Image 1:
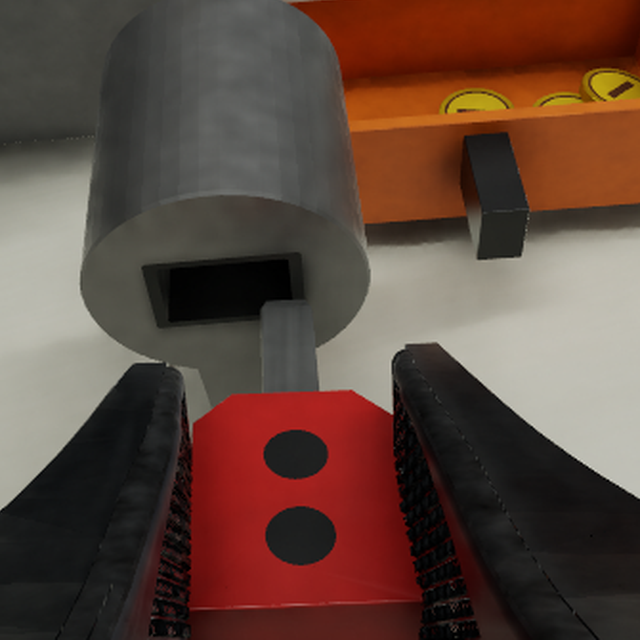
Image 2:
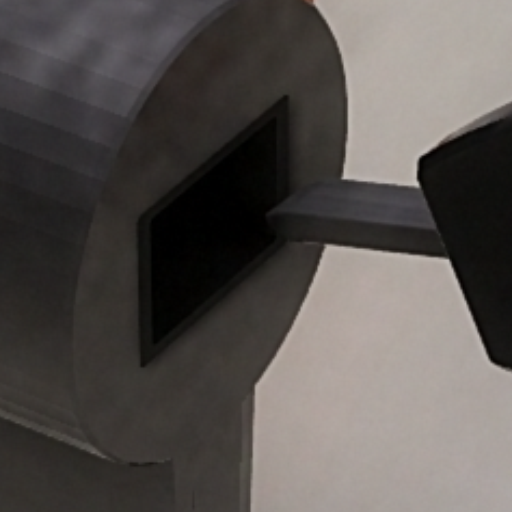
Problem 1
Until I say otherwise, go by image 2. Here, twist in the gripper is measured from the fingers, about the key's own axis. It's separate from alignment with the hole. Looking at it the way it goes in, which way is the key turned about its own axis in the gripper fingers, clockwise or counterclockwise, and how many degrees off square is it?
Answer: 2° clockwise

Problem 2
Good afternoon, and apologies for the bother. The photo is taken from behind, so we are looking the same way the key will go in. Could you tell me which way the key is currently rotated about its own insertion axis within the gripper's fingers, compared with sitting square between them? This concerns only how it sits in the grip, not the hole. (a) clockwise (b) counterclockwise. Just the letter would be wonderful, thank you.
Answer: a

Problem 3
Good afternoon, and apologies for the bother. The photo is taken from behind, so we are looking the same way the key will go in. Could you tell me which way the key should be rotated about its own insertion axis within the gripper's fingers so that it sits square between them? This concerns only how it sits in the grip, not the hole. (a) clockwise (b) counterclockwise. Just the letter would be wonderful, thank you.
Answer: b

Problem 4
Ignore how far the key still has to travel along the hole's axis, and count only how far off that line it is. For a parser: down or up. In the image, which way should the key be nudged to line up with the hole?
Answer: down

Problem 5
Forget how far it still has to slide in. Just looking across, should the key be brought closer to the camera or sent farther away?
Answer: closer

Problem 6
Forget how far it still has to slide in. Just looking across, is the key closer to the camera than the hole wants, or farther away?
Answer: farther away

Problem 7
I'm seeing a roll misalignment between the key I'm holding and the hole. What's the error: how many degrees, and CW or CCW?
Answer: 3° CW

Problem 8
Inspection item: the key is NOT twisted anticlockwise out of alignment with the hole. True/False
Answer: True

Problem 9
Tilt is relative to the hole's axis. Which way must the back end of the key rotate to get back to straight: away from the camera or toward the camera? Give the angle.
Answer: Away from the camera, 10°

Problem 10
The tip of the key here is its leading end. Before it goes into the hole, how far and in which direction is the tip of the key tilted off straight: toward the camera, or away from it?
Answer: 10° away from the camera

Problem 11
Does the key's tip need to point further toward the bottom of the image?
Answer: No

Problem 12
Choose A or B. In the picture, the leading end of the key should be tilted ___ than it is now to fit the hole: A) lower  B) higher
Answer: B
